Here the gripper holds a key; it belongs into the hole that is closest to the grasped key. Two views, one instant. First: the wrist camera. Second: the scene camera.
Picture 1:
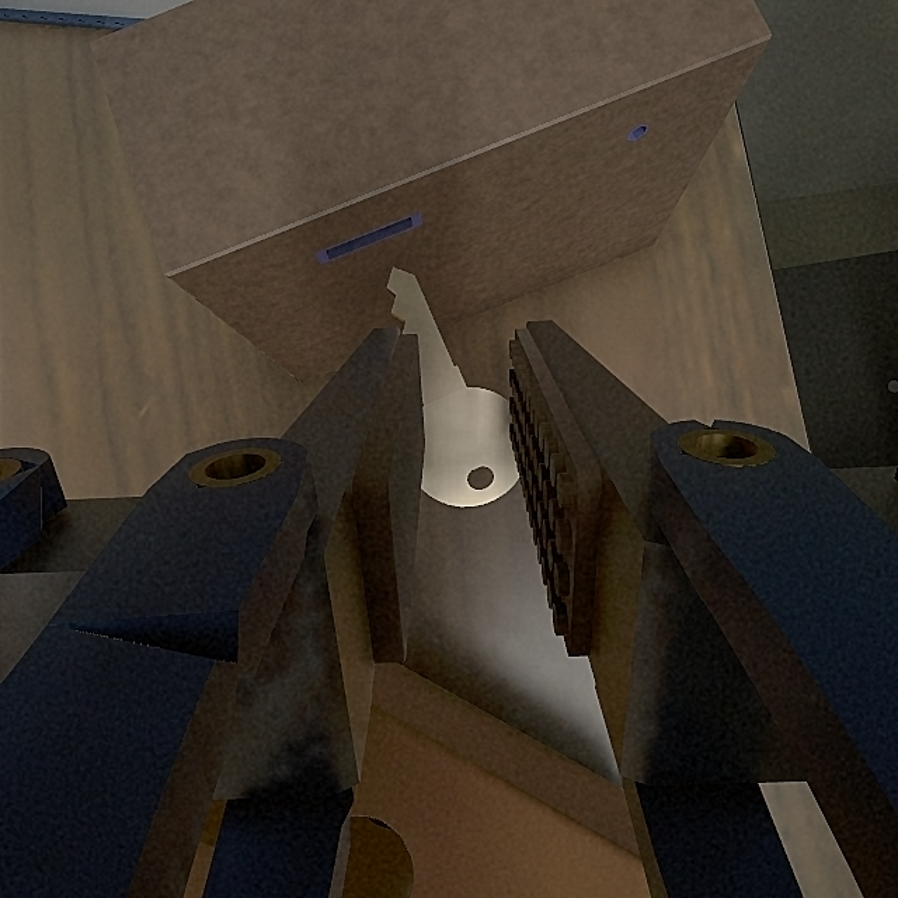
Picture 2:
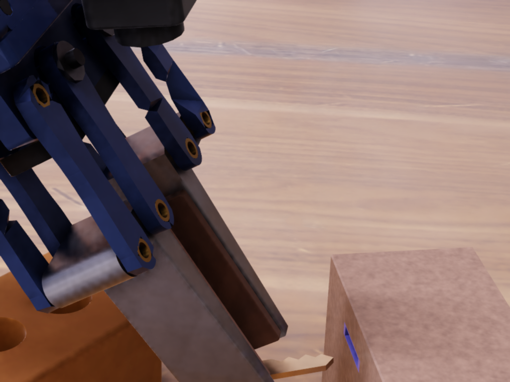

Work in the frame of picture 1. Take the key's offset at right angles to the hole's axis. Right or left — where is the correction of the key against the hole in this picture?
Left
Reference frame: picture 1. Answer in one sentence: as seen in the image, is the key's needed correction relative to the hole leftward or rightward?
Its needed correction is leftward.
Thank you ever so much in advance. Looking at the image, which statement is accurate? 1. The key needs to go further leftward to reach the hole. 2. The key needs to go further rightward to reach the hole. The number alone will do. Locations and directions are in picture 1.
1
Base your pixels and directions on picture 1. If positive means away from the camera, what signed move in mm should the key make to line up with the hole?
-3 mm
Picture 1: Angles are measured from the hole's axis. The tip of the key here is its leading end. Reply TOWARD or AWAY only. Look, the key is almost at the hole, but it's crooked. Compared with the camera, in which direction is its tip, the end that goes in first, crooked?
TOWARD
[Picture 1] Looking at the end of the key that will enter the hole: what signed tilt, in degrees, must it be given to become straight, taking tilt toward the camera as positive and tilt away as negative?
-5.6°
